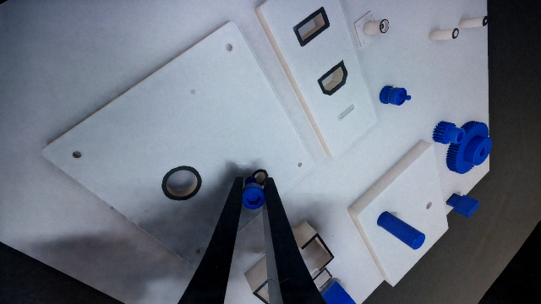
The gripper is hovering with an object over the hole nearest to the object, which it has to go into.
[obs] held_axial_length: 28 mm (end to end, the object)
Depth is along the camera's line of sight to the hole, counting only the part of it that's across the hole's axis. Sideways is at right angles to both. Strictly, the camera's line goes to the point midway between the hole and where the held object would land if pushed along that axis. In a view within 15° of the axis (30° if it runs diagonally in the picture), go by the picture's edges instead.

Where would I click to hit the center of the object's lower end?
x=251, y=182

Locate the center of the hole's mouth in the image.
x=259, y=178

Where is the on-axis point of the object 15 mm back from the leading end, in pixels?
x=251, y=190

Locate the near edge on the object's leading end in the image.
x=247, y=177

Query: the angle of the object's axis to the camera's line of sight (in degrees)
18

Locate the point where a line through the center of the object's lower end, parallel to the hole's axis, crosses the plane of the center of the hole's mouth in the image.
x=249, y=180

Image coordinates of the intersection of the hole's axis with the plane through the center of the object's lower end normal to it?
x=261, y=179

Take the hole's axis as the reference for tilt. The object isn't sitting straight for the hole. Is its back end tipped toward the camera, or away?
Toward

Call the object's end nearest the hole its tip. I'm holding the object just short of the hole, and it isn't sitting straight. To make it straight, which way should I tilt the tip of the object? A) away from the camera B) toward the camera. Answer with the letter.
B

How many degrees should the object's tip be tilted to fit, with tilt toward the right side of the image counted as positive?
-9°

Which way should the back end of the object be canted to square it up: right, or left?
It should be canted right.
